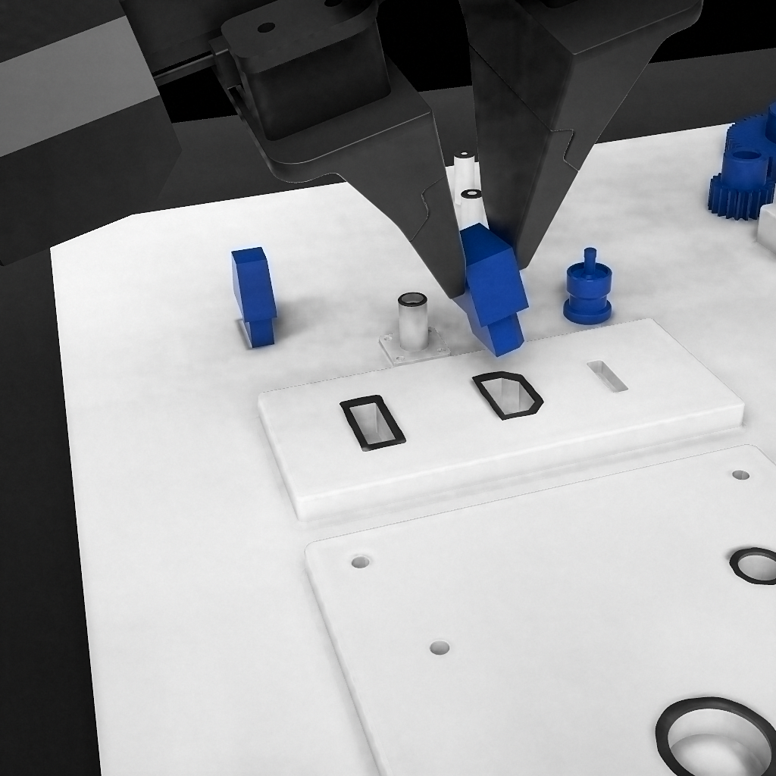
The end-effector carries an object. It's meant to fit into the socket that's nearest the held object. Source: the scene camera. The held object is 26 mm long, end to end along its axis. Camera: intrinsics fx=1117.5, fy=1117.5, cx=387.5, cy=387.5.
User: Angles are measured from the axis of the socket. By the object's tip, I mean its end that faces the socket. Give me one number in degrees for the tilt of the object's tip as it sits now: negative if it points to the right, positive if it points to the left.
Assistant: -15°

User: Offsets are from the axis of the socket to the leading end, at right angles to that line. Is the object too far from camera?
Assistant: No

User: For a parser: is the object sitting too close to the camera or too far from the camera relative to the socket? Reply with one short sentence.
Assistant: It is too close to the camera.

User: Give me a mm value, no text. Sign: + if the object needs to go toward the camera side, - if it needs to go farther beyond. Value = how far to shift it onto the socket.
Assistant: -8.6

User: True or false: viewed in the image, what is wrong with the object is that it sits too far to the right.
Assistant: False

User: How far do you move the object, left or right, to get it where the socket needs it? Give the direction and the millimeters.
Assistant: 2.7 mm right
